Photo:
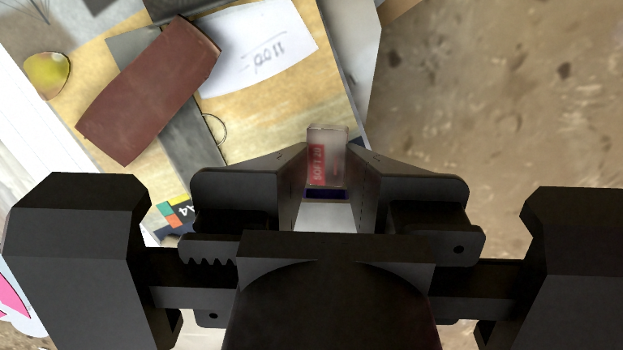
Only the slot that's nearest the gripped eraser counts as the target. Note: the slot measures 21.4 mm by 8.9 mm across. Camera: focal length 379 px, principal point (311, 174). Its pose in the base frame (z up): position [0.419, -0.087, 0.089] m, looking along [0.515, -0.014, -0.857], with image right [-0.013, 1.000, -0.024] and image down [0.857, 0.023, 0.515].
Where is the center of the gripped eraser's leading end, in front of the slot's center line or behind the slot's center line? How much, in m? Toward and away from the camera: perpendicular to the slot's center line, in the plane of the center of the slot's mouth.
0.000 m
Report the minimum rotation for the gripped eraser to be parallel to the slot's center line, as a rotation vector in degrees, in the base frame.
[0, 5, 0]
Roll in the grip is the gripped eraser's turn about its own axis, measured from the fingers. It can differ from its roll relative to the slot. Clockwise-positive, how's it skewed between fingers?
+8°
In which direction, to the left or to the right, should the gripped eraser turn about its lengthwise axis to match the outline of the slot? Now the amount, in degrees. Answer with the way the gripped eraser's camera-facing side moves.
Right, 8°
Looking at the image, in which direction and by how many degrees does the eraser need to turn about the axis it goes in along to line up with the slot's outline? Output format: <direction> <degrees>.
counterclockwise 8
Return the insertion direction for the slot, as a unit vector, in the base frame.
[1.00, 0.00, 0.00]
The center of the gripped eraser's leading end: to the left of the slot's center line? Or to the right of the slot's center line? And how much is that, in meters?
0.000 m
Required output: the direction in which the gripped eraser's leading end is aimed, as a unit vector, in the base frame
[1.00, 0.00, 0.09]
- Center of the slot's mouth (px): (325, 193)
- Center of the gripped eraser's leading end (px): (325, 183)
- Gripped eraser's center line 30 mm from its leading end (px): (327, 129)
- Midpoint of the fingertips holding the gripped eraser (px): (329, 149)
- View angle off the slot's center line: 56°
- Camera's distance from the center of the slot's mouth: 20.6 cm
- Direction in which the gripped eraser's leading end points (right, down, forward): [-0.02, 0.90, 0.44]
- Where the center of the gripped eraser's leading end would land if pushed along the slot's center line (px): (325, 193)
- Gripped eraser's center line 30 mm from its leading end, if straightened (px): (327, 131)
